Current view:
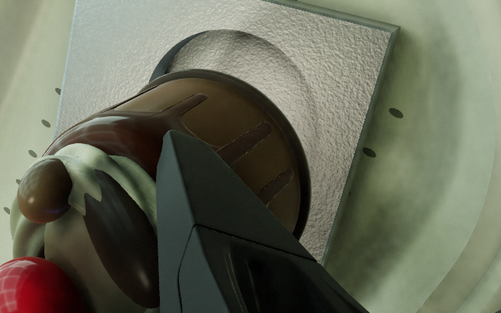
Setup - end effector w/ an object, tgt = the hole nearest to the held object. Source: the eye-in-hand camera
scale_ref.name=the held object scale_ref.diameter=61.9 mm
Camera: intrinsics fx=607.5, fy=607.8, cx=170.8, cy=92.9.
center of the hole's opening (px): (225, 123)
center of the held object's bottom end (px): (208, 174)
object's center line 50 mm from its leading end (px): (102, 247)
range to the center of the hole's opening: 20.8 cm
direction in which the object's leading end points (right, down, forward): [0.51, -0.21, 0.83]

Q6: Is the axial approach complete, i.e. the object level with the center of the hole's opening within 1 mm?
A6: no
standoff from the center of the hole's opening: 34.6 mm
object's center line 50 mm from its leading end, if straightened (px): (122, 240)
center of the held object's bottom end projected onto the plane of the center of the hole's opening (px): (245, 145)
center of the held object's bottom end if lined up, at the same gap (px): (185, 147)

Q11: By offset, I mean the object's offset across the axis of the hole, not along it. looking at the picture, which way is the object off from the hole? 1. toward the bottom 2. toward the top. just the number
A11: 1

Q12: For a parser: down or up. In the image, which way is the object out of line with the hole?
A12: down

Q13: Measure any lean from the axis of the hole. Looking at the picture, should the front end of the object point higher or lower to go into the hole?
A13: lower

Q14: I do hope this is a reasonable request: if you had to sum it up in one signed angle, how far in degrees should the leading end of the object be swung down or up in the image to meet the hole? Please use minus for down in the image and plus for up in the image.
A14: -3°

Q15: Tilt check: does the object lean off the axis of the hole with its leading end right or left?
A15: right

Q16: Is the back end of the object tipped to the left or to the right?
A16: left
